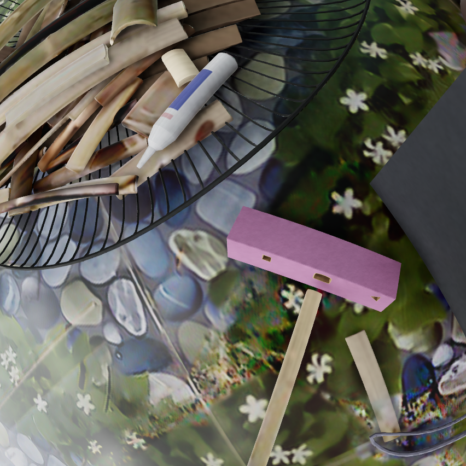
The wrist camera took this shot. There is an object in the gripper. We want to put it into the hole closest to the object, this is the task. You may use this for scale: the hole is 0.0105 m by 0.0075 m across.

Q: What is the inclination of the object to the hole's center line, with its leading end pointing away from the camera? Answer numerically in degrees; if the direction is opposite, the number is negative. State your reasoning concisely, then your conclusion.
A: If it were straight, the object would be seen about 63° from end-on
It's seen about 63° from end-on
Its back end leans 63 - 63 = 0°
=> 0
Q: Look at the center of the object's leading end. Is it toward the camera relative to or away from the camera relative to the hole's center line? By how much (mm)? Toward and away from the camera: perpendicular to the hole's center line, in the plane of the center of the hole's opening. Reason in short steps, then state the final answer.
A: Leading end at [314, 292], hole at [322, 278]
Gap along the axis ≈ 7.9 mm
Pushed straight in, it lands at [317, 281]
Its miss has a component of 4.7 px away from the camera
Scale that way ≈ 0.79 px/mm
Offset = 4.7 / 0.79 = 5.9 mm
=> Away, 5.9 mm
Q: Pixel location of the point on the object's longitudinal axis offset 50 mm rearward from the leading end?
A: [290, 367]
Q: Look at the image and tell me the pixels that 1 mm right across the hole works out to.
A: 1.6
